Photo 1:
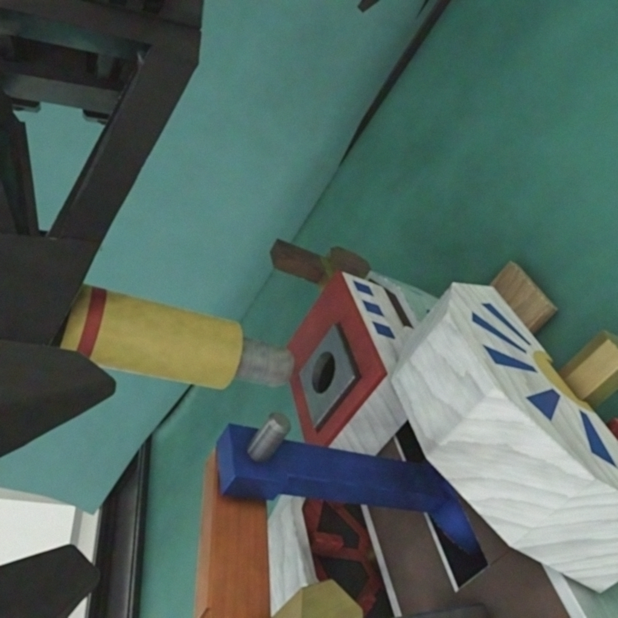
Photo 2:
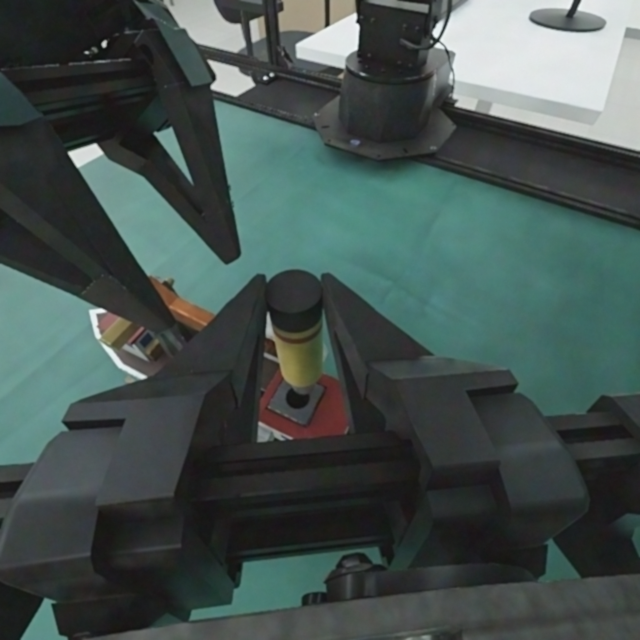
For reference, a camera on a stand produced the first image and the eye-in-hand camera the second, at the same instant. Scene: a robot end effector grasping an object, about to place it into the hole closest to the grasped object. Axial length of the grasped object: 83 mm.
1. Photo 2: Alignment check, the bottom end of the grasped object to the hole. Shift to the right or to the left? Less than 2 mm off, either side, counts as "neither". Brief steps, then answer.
Leading end at [304, 385], hole at [297, 397]
Gap along the axis ≈ 11.8 mm
Pushed straight in, it lands at [305, 392]
Its miss has a component of 7.9 px to the right
Scale that way ≈ 1.65 px/mm
Offset = 7.9 / 1.65 = 4.8 mm
Answer: left
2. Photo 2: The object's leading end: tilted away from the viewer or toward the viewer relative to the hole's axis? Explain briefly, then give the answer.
If it were straight, the object would be seen about 24° from end-on
It's seen about 25° from end-on
Its rear end leans 25 - 24 = 1° away from the viewer, so its leading end points toward the viewer
Answer: toward
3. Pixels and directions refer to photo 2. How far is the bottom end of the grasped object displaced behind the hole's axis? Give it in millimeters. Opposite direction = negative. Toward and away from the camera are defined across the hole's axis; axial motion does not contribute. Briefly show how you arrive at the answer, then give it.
Photo 2: leading end at [304, 385], hole at [297, 397]
Photo 1: leading end at [285, 367], hole at [323, 372]
Let g be the gap along the axis, d the offset away from photo 2's camera, and s the offset to the right in photo 2
s ≈ 4.7 mm
In photo 2 it looks 6.2 mm out along the axis: 0.37 g + 0.93 d - 0.03 s = 6.2
In photo 1 it looks 12.7 mm out along the axis: 0.86 g + 0.04 d + 0.5 s = 12.7
Solving: g = 11.9 mm, d = 2.1 mm
Answer: 2.1
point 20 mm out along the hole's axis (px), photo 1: [271, 358]
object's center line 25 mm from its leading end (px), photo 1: [216, 352]
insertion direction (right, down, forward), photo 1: [0.85, 0.27, 0.45]
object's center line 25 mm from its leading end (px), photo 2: [302, 364]
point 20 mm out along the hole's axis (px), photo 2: [295, 383]
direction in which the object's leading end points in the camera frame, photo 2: [0.01, 0.59, 0.81]
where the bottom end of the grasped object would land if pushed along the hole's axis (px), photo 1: [315, 375]
